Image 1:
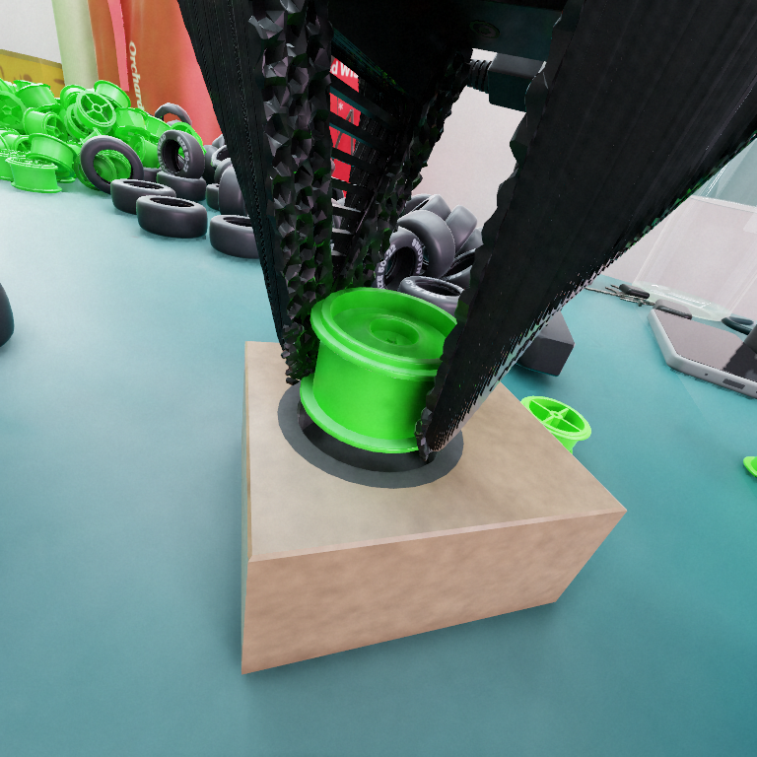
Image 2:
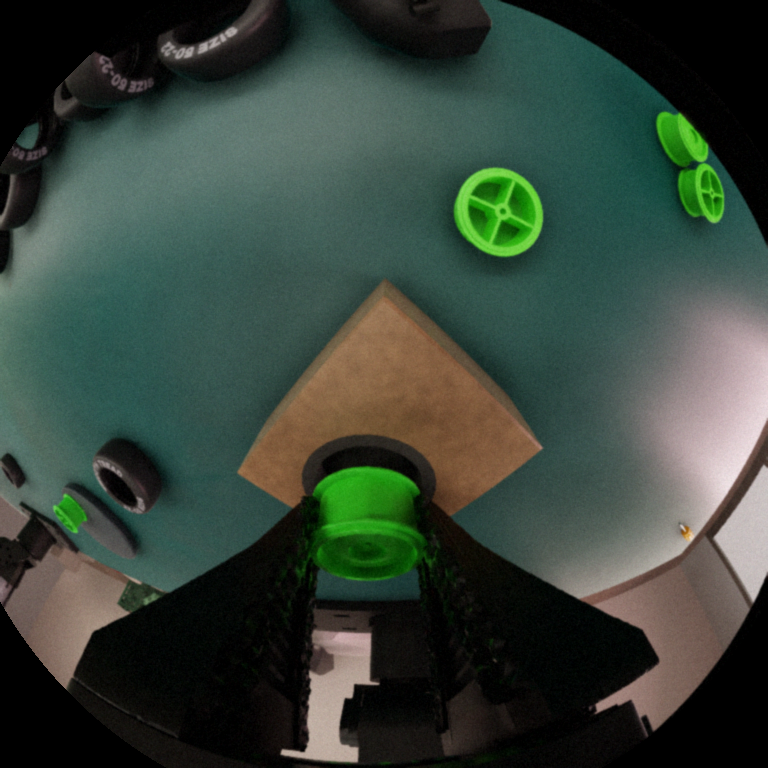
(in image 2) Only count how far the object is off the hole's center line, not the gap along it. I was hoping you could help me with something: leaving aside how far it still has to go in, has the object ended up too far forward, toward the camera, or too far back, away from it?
back

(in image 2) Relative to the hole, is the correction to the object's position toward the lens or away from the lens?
Toward the lens

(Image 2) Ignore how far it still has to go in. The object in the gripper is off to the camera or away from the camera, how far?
Away from the camera, 0.9 mm.

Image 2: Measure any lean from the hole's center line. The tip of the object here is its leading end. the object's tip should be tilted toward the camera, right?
no

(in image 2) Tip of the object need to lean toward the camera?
No

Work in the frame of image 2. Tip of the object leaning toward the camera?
Yes

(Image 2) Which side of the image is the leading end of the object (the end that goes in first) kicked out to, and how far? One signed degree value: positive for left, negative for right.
3.5°

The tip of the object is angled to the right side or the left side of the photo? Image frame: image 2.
It is angled to the left side.

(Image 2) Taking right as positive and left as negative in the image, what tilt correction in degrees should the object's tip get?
3.5°
